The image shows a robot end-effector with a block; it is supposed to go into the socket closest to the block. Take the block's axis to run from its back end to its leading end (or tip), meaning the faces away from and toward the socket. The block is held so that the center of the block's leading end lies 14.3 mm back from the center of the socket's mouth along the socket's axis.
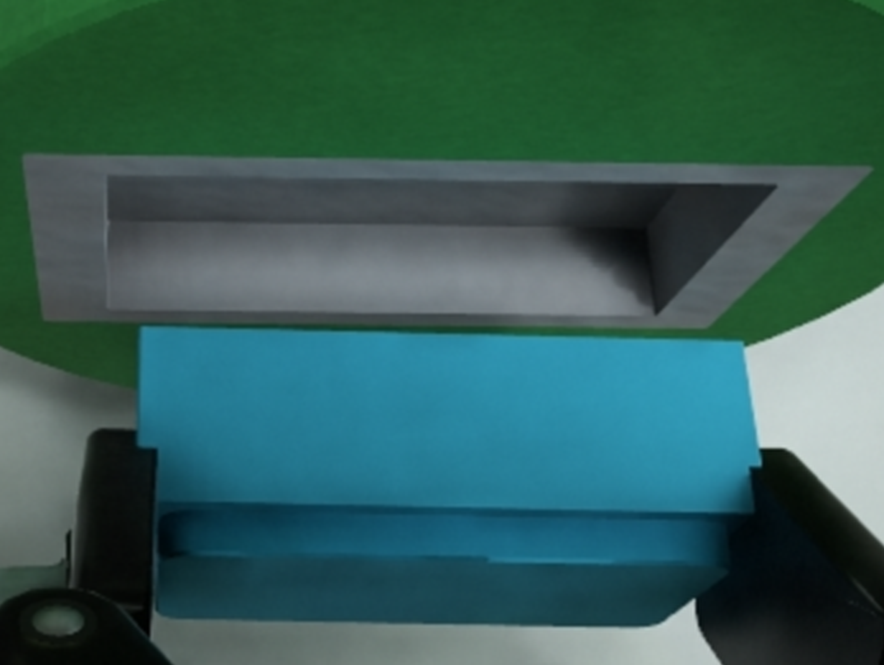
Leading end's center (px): [415, 391]
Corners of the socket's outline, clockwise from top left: [103, 174], [779, 184], [656, 315], [105, 309]
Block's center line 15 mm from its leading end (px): [423, 516]
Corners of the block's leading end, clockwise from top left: [138, 325], [743, 340], [647, 445], [136, 434]
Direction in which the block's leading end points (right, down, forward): [0.01, -0.91, 0.41]
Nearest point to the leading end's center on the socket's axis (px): [417, 372]
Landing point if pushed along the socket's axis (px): [409, 275]
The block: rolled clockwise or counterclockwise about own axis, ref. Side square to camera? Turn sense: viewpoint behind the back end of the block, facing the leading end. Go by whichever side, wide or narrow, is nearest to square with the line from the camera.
Clockwise
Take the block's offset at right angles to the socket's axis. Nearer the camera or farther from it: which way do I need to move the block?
Nearer the camera.
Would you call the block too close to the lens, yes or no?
No
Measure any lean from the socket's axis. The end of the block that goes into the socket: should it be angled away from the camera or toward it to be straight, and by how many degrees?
Toward the camera, 4°
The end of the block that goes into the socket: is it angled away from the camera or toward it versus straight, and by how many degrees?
Away from the camera, 4°
